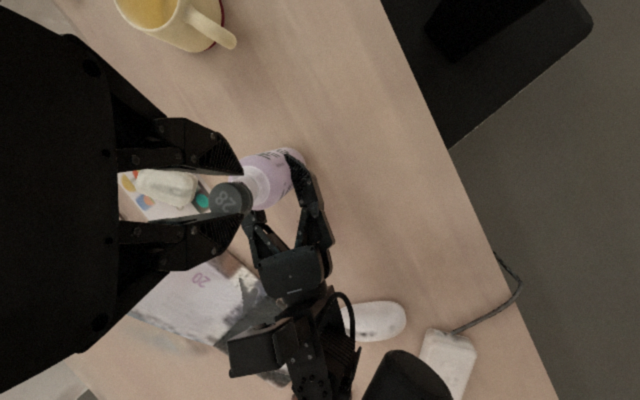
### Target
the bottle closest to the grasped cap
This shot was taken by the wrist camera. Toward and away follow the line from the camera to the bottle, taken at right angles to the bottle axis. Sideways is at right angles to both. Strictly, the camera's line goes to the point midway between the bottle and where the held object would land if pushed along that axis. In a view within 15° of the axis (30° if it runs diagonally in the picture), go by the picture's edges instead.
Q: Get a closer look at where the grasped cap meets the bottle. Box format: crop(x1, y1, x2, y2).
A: crop(190, 150, 290, 250)
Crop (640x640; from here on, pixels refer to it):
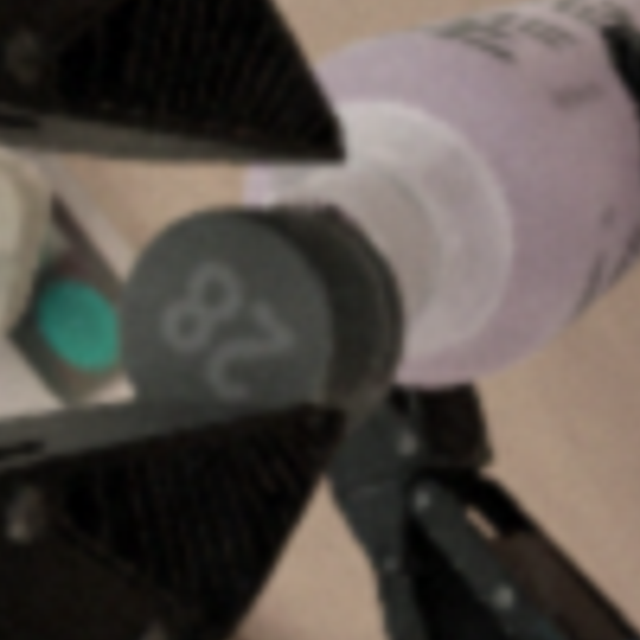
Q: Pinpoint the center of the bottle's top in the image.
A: (314, 270)
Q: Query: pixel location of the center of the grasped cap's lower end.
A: (298, 325)
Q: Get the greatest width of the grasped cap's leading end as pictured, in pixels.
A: 237 px
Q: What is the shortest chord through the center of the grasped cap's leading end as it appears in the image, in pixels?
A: 215 px
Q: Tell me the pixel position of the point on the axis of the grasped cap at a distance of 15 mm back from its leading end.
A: (231, 329)
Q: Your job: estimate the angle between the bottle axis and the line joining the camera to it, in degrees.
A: 30.7°
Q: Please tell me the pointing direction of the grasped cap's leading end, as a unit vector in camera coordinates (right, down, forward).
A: [0.20, -0.04, 0.98]
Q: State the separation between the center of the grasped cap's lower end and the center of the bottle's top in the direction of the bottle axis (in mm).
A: 30.9 mm
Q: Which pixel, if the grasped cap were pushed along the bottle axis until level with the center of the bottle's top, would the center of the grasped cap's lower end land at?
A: (398, 266)
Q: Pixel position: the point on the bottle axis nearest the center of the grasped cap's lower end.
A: (203, 328)
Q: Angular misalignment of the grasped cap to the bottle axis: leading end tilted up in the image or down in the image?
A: Down
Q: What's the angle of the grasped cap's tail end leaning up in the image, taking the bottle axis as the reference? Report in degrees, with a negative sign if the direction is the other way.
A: 13.6
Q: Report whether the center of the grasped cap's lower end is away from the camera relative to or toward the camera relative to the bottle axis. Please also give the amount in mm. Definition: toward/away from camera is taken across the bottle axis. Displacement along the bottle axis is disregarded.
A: Toward, 12.3 mm
